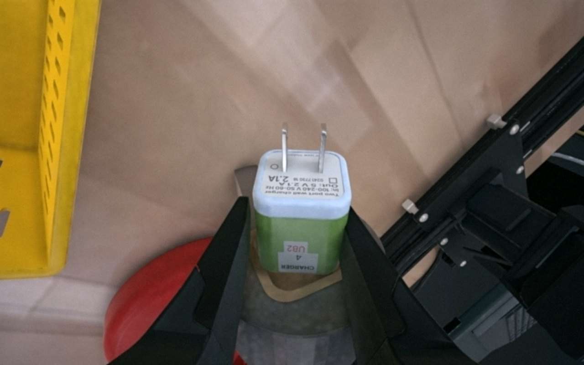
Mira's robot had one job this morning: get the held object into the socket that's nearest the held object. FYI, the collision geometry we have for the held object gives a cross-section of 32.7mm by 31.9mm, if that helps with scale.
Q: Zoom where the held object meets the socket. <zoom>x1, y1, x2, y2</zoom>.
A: <zoom>170, 30, 450, 310</zoom>
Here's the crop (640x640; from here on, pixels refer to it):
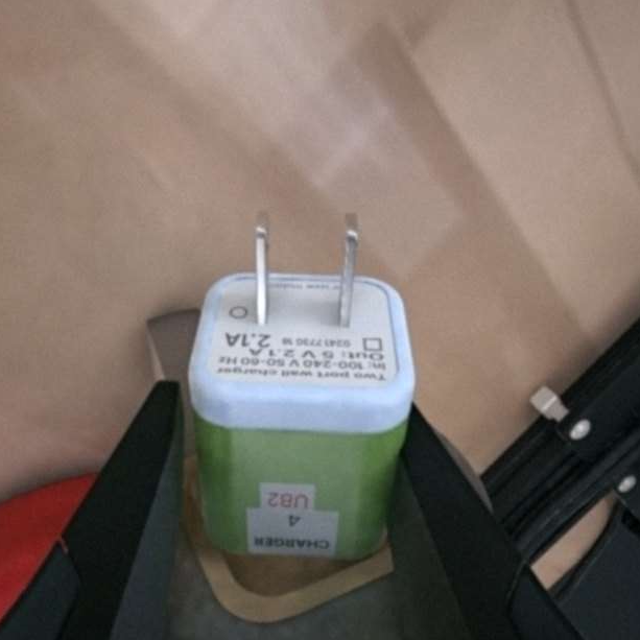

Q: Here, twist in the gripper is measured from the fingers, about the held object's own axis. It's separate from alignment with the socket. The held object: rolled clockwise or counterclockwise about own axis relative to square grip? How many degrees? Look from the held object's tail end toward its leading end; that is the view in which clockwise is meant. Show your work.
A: Across its leading end, its midline runs from x=213, y=486 to x=380, y=493
Square in the fingers, that would run from x=212, y=487 to x=380, y=492
So it's rolled about 1° clockwise
So: 1 degree clockwise

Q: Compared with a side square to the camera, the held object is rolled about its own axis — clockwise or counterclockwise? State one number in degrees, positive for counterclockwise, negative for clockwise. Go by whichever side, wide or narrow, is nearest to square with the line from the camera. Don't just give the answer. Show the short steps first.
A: Across its leading end, its midline runs from x=213, y=486 to x=380, y=493
Square to the camera, that would run from x=213, y=486 to x=380, y=493
So it's rolled about 0°
So: 0

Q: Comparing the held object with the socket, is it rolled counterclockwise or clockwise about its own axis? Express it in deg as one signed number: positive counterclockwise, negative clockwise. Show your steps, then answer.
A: Across its leading end, its midline runs from x=213, y=486 to x=380, y=493
Matched to the socket, that would run from x=218, y=520 to x=367, y=462
So it's rolled about 29° clockwise
So: -29

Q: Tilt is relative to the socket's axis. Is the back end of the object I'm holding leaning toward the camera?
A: Yes.

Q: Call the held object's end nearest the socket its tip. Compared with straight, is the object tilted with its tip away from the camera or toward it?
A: It's tilted with its tip away from the camera.

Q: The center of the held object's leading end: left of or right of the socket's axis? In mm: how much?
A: 0.1 mm right

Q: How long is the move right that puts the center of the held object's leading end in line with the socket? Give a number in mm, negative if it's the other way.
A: -0.1

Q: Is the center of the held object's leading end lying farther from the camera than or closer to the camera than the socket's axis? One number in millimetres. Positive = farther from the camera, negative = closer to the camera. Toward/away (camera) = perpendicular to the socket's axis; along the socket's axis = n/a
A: 0.0

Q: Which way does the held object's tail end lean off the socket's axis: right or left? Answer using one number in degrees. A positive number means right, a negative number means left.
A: 1

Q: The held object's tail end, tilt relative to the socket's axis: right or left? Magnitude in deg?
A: 1 degree right

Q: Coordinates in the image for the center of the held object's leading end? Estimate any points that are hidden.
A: x=296, y=489

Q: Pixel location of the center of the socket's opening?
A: x=295, y=502

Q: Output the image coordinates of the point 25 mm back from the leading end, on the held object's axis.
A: x=300, y=394

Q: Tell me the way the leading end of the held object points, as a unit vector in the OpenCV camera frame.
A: [-0.01, 0.78, 0.63]

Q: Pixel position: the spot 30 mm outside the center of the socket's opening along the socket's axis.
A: x=298, y=383

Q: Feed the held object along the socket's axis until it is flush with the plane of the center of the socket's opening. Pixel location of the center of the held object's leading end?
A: x=296, y=502
